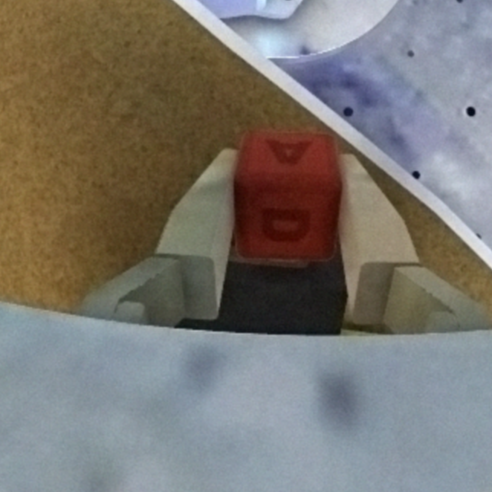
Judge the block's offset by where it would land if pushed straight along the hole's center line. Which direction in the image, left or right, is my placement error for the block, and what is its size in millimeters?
Right, 12.4 mm
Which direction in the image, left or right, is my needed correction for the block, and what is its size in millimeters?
Left, 12.4 mm
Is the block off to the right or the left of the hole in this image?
The right
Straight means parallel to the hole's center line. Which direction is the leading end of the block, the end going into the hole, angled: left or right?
right
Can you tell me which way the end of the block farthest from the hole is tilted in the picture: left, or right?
Left
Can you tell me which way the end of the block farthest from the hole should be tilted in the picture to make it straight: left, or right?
Right
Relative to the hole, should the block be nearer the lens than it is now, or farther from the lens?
Farther
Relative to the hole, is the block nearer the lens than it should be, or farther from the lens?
Nearer
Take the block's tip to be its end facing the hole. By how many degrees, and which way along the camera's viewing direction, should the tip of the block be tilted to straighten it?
10° toward the camera
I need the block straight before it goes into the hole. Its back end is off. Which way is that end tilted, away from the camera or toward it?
Toward the camera.
